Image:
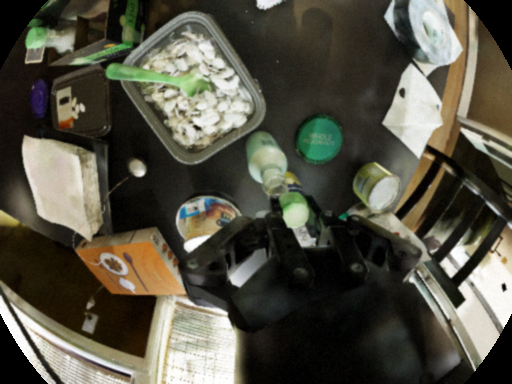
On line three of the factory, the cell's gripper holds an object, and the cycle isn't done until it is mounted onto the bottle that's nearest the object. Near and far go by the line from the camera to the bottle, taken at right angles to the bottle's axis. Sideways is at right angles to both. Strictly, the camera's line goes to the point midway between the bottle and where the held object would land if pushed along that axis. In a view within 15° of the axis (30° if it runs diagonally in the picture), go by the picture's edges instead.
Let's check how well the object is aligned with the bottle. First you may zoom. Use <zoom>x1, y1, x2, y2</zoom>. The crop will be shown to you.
<zoom>240, 160, 340, 260</zoom>
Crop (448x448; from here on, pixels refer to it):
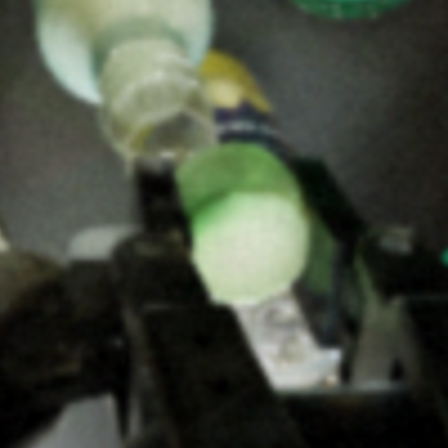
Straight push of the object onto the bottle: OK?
Not yet. Tilt the object's back end 7.1° to the far side, pivoting on its leading end. Shift the object 7.0 mm left and 6.1 mm to the near side. Then slide it straight on.
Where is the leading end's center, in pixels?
(229, 201)
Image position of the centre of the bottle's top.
(171, 150)
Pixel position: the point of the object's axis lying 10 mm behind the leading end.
(238, 226)
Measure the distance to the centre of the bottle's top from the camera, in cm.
17.8 cm
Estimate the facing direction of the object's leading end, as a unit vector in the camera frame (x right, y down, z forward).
[-0.01, -0.41, 0.91]
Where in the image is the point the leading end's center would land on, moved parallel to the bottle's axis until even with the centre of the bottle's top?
(211, 160)
